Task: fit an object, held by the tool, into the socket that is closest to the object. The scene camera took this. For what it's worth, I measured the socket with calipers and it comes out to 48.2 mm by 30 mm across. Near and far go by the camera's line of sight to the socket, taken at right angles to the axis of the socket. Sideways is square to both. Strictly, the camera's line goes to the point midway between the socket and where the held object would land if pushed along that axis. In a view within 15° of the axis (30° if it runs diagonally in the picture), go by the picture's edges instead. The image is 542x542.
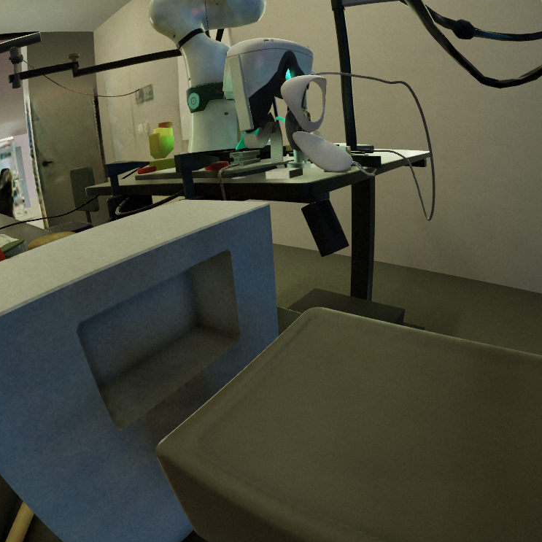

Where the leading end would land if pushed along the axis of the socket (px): (157, 367)
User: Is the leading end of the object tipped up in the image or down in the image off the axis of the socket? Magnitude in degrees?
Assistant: Up, 1 deg
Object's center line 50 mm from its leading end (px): (512, 500)
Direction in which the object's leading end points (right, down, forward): [-0.80, -0.16, 0.57]
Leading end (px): (254, 414)
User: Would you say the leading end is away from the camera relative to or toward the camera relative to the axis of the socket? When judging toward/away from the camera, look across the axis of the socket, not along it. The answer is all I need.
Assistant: Toward
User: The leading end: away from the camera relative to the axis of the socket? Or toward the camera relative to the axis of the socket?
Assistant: Toward
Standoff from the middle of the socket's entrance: 28.6 mm
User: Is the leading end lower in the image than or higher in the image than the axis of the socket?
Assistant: Lower
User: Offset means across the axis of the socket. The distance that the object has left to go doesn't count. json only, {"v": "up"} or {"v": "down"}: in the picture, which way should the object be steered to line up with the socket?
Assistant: {"v": "up"}
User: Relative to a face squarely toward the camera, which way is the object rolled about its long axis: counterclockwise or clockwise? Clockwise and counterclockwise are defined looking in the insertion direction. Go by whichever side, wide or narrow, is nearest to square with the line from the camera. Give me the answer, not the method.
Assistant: Clockwise
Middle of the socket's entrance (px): (176, 335)
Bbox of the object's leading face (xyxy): [146, 301, 309, 528]
